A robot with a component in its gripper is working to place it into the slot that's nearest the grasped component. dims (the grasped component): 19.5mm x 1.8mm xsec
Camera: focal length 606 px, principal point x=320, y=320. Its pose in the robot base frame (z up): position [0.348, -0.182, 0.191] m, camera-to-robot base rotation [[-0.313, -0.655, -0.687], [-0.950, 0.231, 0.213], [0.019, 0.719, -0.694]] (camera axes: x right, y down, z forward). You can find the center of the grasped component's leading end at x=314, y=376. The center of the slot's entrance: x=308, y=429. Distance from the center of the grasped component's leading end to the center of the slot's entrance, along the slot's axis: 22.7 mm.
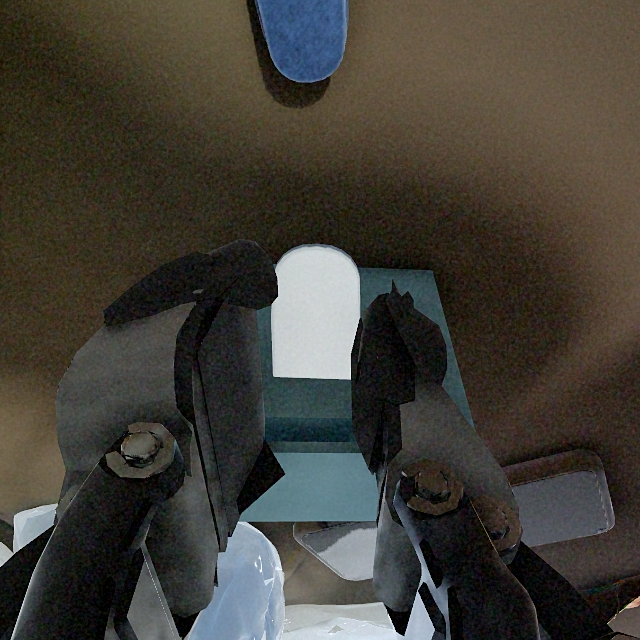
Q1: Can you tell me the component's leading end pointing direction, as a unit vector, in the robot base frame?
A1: [-0.94, 0.33, 0.08]
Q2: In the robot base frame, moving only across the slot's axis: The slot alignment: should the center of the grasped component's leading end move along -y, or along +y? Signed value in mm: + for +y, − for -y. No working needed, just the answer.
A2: -0.3
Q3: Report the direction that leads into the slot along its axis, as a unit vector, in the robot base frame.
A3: [-0.92, 0.40, 0.00]
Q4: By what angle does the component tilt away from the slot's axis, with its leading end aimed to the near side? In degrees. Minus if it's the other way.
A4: 4
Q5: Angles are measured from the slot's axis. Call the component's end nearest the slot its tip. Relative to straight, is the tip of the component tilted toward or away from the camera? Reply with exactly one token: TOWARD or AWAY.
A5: TOWARD
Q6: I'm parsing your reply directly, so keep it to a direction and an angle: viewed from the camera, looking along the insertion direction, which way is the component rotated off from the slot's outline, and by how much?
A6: clockwise 5°
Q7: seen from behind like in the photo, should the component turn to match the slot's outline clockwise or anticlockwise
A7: anticlockwise
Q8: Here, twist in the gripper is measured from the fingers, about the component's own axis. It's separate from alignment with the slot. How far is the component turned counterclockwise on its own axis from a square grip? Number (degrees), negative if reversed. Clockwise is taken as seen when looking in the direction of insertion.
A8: 0
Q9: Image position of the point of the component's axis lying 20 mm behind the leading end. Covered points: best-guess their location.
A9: x=315, y=311
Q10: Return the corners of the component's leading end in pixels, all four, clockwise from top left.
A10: x=273, y=371, x=355, y=374, x=355, y=380, x=273, y=377
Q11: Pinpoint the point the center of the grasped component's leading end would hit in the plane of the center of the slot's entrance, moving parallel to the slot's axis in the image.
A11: x=306, y=430
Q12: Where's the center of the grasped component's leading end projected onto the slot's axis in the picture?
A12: x=315, y=375
